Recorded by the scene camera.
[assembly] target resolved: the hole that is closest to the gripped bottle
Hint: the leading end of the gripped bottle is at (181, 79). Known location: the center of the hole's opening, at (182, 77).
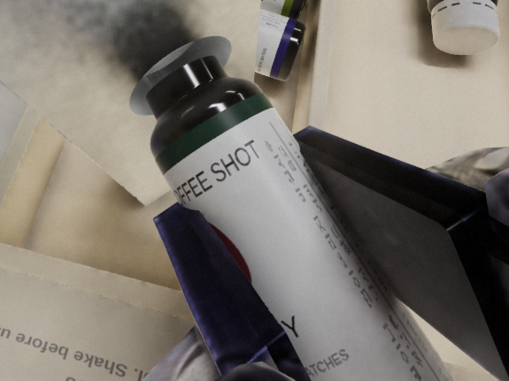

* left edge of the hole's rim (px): (133, 112)
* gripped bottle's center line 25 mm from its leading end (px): (253, 198)
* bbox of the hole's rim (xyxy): [129, 36, 231, 115]
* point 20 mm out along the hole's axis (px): (240, 160)
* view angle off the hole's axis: 66.3 degrees
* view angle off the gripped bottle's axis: 75.9 degrees
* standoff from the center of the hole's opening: 1.7 mm
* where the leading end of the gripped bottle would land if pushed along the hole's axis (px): (177, 73)

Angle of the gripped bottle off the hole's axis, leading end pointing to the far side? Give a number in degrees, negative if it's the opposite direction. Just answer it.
-9.4

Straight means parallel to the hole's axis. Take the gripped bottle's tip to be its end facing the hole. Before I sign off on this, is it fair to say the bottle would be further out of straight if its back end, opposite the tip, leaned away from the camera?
Yes

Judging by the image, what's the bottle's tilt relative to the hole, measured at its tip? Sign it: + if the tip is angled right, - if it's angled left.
3.6°

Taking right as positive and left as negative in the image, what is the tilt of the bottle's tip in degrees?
3.6°

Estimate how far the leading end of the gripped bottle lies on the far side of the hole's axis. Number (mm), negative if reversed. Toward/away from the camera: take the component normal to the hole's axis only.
-3.4

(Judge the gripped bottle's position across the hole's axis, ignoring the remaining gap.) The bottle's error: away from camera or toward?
Toward the camera.
